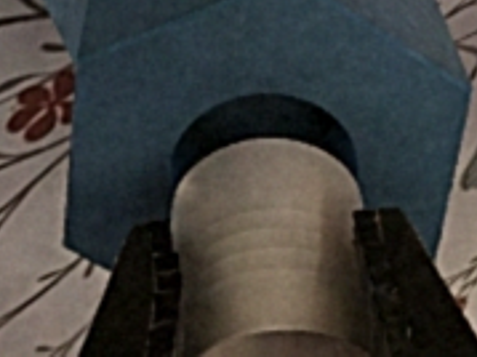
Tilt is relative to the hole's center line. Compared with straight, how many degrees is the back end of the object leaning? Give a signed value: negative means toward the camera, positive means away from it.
+4°
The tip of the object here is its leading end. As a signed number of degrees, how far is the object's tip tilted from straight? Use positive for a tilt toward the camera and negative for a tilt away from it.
+4°
